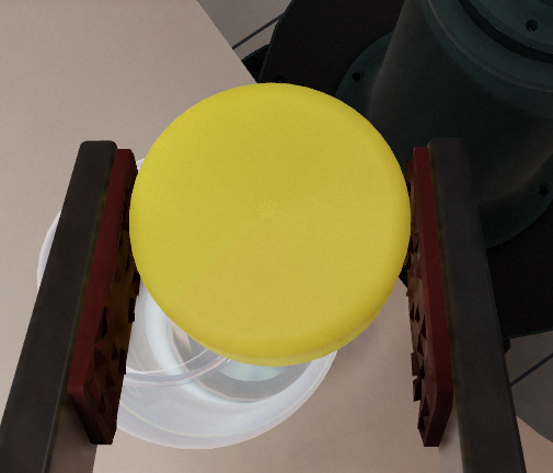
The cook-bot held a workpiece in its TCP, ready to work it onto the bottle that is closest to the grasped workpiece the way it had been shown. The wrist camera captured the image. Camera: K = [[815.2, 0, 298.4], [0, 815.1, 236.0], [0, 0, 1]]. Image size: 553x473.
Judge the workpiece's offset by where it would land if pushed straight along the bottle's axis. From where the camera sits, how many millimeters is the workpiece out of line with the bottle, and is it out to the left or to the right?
21.6 mm, to the right
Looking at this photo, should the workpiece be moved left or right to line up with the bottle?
It should be moved left.
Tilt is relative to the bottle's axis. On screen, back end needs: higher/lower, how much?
Lower, 5°
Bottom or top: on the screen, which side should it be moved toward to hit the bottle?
bottom
